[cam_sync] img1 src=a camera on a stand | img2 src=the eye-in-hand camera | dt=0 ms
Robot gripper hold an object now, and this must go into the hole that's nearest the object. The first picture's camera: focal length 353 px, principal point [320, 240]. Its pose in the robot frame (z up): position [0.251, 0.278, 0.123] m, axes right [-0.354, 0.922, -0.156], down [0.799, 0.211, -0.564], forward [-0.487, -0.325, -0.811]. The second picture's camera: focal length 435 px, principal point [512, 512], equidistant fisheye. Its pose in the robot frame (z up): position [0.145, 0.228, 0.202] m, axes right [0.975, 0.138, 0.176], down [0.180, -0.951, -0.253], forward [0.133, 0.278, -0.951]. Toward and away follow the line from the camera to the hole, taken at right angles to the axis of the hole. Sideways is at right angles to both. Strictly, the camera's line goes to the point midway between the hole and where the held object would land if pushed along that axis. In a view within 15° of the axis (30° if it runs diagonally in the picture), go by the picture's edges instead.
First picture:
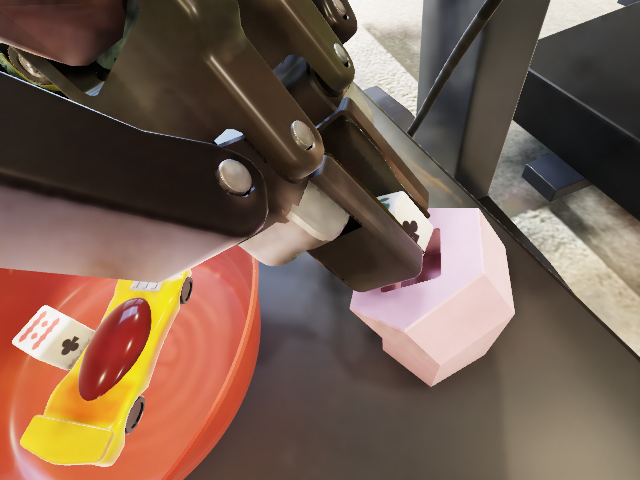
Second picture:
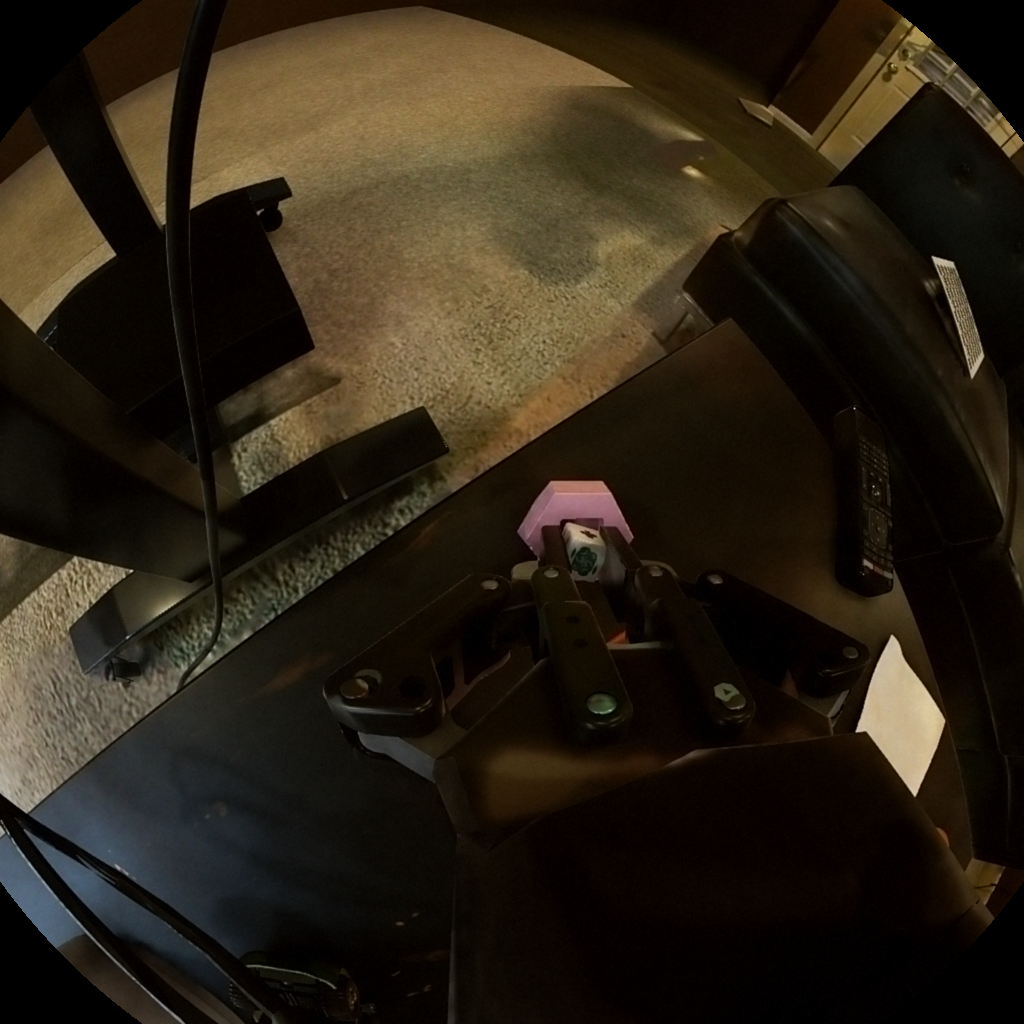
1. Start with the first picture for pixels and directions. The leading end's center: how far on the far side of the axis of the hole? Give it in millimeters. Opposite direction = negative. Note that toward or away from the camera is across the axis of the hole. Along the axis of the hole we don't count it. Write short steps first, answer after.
The first picture: leading end at [403, 252], hole at [410, 259]
The second picture: leading end at [577, 543], hole at [580, 539]
Let g be the gap along the axis, d the offset away from the first picture's camera, and s the offset to the right in the first picture
s ≈ 0.1 mm
In the first picture it looks 2.9 mm out along the axis: 0.78 g + 0.62 d = 2.9
In the second picture it looks -2.0 mm across the axis (right is positive): -0.98 d - 0.18 s = -2.0
Solving: g = 2.1 mm, d = 2.0 mm
Answer: 2.0
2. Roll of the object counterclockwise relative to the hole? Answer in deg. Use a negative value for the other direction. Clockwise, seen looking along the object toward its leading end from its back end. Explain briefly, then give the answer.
Across its leading end, its midline runs from [393, 275] to [413, 230]
Matched to the hole, that would run from [401, 273] to [405, 232]
So it's rolled about 19° clockwise
Answer: -19
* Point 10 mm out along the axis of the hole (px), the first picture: [390, 237]
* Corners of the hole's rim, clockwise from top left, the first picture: [386, 246], [441, 225], [441, 276], [378, 294]
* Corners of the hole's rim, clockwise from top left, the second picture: [559, 518], [604, 517], [600, 559], [558, 559]
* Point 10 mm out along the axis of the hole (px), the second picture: [584, 549]
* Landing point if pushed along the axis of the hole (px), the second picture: [576, 541]
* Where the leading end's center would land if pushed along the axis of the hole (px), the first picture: [407, 256]
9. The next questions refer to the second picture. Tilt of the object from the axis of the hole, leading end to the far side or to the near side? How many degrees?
1 degree to the near side
